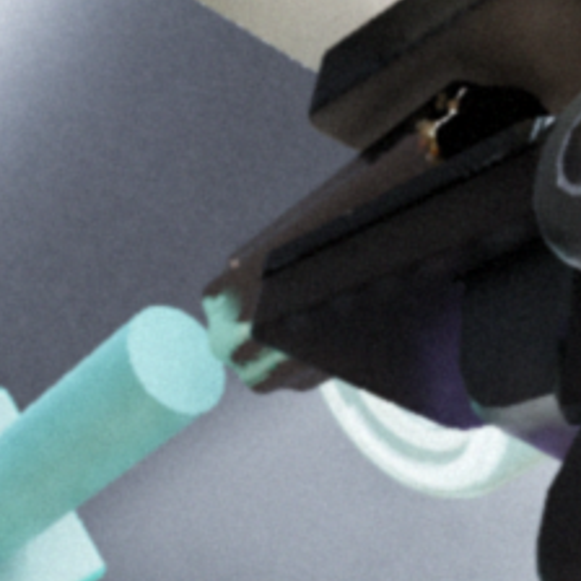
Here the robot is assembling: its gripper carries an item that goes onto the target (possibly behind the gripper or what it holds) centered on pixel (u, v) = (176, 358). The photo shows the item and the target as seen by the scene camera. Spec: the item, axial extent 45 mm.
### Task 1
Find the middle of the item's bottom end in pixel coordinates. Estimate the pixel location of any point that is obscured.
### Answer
(272, 319)

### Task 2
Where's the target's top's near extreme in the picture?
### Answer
(142, 385)

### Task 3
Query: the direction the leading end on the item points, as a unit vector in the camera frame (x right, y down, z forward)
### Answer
[-0.33, 0.41, 0.85]

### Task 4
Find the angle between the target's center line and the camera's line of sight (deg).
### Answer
45 degrees

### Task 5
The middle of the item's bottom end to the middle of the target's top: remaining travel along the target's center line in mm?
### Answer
8.2 mm

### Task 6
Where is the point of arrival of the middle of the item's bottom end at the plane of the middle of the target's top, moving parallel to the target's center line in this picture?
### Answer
(224, 356)

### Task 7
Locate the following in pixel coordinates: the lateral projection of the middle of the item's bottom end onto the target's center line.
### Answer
(224, 321)

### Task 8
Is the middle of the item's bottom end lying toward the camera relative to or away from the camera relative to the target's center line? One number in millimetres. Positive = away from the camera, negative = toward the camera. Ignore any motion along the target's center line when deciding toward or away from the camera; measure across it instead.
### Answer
5.8

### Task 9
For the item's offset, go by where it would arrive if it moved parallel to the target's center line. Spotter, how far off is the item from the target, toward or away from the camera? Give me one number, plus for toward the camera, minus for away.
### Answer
-5.8 mm

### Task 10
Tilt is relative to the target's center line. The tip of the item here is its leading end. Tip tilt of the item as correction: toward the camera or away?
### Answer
As correction, the tip should be tilted 21° toward the camera.

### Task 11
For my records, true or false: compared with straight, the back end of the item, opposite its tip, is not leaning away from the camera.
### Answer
True

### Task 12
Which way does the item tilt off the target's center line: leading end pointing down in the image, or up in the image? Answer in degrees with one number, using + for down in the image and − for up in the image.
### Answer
-2

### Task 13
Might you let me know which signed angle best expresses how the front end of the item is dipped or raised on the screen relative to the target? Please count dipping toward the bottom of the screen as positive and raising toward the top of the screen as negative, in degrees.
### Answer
-2°
